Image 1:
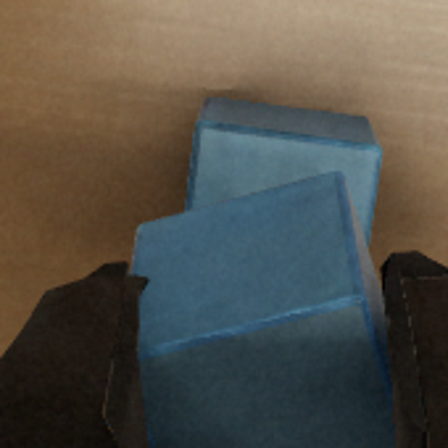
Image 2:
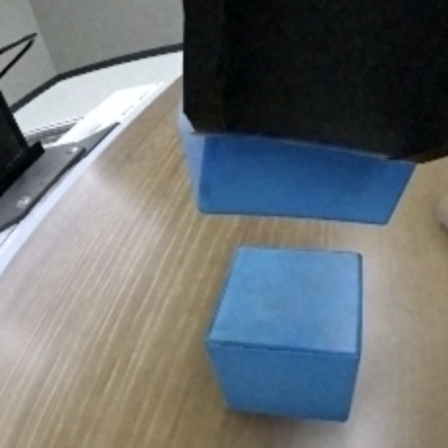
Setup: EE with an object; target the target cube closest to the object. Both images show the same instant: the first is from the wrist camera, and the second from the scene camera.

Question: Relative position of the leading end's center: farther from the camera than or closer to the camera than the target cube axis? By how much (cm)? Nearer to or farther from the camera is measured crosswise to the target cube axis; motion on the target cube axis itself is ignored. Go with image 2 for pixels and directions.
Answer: Closer, 0.2 cm

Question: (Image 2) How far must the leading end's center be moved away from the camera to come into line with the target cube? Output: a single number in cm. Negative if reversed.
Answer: 0.2

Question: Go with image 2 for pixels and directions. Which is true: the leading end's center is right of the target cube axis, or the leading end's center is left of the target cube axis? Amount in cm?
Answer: 0.0 cm

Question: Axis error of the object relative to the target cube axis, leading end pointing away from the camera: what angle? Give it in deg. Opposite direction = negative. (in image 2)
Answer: 0.5

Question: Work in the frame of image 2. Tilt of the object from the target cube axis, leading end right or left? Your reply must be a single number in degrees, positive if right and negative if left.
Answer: -19.2

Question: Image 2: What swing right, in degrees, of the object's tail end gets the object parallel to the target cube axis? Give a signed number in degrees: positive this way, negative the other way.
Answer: -19.2

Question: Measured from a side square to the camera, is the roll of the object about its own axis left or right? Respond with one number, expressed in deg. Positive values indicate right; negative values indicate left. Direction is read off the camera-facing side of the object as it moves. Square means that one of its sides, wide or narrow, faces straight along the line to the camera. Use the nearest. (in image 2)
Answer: 21.7

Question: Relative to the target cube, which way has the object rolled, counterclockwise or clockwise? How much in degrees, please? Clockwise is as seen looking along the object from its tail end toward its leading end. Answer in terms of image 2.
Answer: Counterclockwise, 23.0°

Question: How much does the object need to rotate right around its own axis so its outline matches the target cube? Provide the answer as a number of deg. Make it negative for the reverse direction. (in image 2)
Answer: -23.0
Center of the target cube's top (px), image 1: x=278, y=228
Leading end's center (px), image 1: x=267, y=280
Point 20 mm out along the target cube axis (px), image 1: x=278, y=261
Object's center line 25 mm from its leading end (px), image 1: x=269, y=406
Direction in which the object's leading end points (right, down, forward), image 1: [-0.03, -0.37, 0.93]
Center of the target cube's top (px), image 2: x=290, y=292
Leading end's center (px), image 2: x=273, y=165
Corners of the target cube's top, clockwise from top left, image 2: x=234, y=244, x=363, y=249, x=361, y=358, x=201, y=344
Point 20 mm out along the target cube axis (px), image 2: x=281, y=213
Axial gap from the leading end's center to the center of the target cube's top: 3.1 cm
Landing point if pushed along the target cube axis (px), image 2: x=288, y=297
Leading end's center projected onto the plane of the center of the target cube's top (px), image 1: x=268, y=226
